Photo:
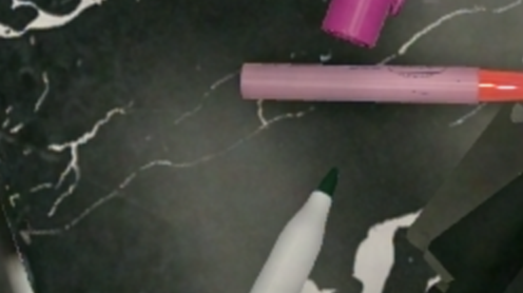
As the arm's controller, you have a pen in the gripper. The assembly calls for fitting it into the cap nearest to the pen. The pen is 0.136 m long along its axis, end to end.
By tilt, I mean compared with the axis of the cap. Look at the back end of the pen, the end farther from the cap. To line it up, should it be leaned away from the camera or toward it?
Away

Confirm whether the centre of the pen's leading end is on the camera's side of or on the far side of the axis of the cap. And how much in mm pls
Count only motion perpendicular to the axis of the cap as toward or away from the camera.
Can't tell exactly from this view: probably between 6.0 mm to the camera's side and 15.0 mm to the far side. I'd look again from closer, or from another side.

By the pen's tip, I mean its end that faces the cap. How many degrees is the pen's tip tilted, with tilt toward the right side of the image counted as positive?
5°

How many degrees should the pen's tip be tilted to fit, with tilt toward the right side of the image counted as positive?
-5°
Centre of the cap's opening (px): [347, 38]
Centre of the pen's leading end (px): [336, 167]
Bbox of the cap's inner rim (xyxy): [325, 29, 369, 46]
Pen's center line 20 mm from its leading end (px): [293, 255]
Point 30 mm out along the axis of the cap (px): [291, 183]
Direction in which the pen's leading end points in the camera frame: [0.43, -0.75, 0.50]
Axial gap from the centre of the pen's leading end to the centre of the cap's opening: 24.5 mm
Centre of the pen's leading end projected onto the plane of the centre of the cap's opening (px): [379, 53]
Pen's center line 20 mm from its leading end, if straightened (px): [300, 262]
